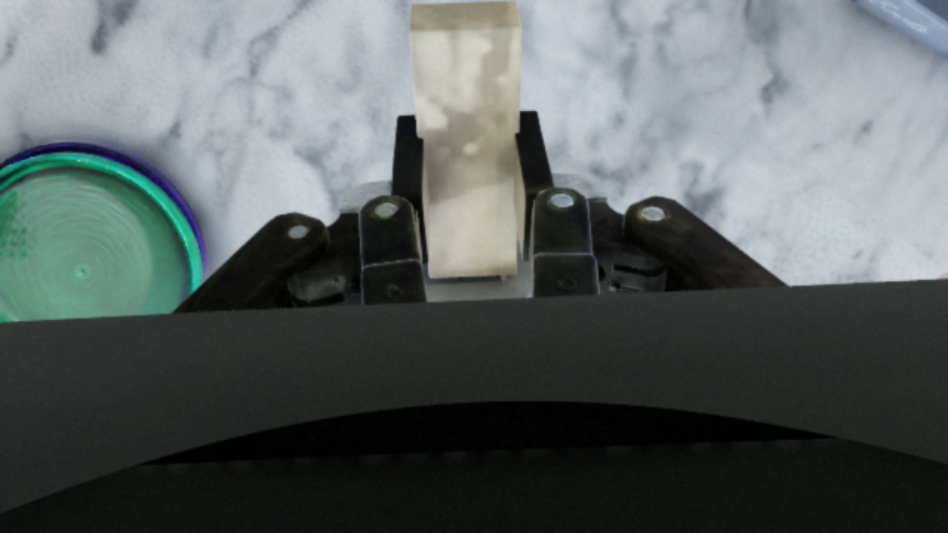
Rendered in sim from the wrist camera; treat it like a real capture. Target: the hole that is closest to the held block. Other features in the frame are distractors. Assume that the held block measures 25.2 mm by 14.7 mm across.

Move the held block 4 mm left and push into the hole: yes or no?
No. Tilt the held block's tail end 4° toward the camera, pivoting on its leading end. Then make that move, and slide it straight in.
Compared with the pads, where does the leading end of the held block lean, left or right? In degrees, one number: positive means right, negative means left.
0
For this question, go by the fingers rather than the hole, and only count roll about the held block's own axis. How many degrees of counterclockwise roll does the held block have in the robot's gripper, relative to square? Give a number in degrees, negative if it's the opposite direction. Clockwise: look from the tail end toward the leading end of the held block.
-1
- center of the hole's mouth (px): (458, 263)
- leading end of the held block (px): (472, 260)
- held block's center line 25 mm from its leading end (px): (469, 192)
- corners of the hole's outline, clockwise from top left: (413, 246), (500, 241), (506, 280), (413, 286)
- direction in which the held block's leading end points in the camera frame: [0.02, 0.74, 0.67]
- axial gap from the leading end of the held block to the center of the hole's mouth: 1 mm
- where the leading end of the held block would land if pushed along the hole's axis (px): (472, 263)
